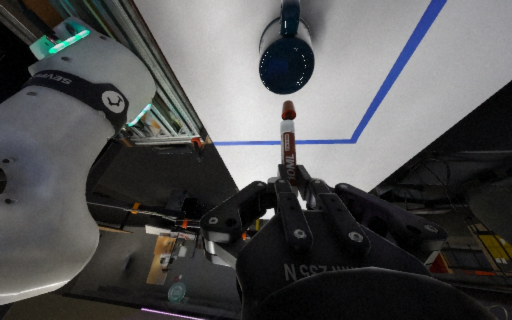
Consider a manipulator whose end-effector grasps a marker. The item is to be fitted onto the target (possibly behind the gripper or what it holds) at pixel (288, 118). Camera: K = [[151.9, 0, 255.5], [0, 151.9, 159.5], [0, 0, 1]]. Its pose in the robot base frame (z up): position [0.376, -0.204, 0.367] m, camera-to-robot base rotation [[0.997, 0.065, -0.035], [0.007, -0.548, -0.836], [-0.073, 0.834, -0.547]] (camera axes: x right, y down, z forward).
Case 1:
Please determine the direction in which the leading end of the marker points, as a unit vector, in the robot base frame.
[-0.04, 0.24, -0.97]
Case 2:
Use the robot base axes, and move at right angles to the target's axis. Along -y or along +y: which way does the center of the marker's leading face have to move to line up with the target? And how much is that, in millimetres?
3.0 mm +y
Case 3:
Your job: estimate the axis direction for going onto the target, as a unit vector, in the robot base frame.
[0.00, 0.00, -1.00]
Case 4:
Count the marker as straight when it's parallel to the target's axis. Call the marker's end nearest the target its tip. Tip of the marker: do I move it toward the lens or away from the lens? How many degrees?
Away from the lens, 14°
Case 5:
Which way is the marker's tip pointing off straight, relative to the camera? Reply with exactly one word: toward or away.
toward
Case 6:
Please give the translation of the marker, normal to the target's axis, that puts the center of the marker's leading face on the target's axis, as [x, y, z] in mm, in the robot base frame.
[2.0, 3.0, 0.0]
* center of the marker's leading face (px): [287, 123]
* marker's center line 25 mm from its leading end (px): [287, 141]
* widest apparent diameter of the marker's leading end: 14 px
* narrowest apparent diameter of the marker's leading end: 8 px
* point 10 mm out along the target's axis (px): [289, 124]
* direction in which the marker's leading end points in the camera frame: [0.03, -0.94, 0.33]
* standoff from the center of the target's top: 6.0 mm
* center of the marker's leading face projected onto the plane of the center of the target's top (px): [286, 120]
